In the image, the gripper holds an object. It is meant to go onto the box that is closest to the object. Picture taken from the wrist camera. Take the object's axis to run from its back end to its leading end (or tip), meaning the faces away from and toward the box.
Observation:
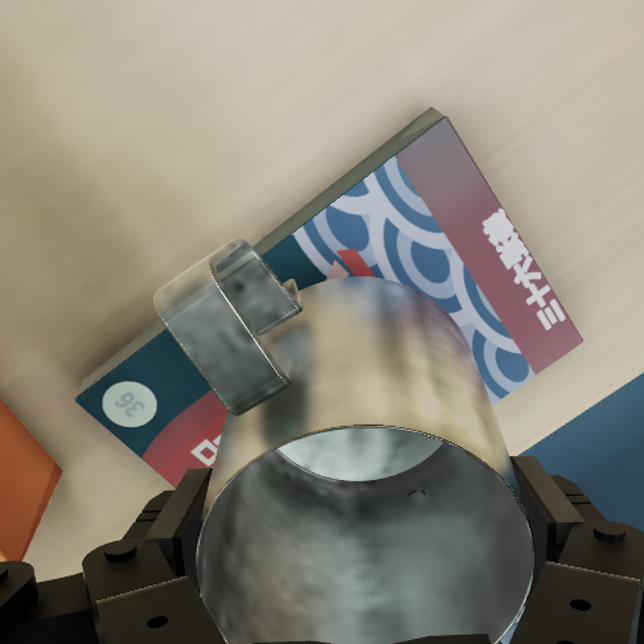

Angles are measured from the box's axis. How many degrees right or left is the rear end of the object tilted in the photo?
9° left.
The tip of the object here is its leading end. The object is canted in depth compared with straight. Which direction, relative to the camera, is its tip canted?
Away from the camera
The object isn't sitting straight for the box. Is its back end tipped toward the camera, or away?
Toward
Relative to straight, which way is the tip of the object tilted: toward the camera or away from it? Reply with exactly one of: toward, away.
away
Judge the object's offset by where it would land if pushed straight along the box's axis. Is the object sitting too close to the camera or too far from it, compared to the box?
Too close
